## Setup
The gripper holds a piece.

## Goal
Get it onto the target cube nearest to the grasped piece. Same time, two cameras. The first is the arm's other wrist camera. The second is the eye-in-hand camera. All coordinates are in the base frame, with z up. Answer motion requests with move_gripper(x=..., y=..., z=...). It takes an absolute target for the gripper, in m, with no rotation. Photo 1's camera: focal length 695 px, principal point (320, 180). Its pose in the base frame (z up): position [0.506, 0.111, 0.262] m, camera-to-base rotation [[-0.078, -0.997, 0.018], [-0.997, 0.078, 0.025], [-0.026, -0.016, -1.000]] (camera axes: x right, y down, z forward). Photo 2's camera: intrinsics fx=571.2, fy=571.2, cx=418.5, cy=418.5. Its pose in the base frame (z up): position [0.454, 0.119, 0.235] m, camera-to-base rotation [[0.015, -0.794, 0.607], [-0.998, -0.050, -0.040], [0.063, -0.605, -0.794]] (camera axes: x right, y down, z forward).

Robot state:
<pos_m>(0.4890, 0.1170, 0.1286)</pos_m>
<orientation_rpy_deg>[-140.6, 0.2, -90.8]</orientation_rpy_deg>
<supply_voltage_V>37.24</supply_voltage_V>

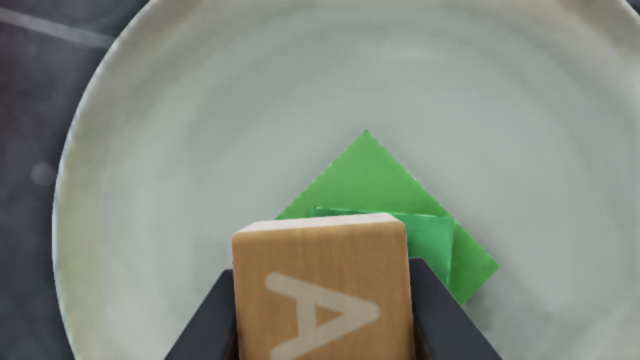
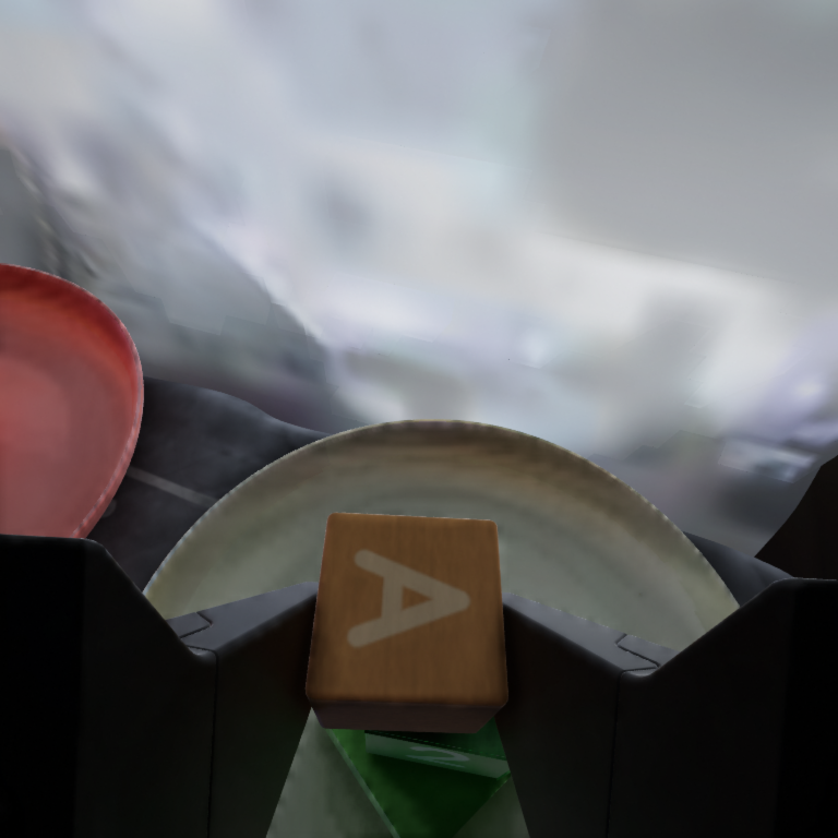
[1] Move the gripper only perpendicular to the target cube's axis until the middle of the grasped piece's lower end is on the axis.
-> move_gripper(x=0.4879, y=0.1062, z=0.1286)
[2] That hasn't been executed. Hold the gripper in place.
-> move_gripper(x=0.4890, y=0.1170, z=0.1286)
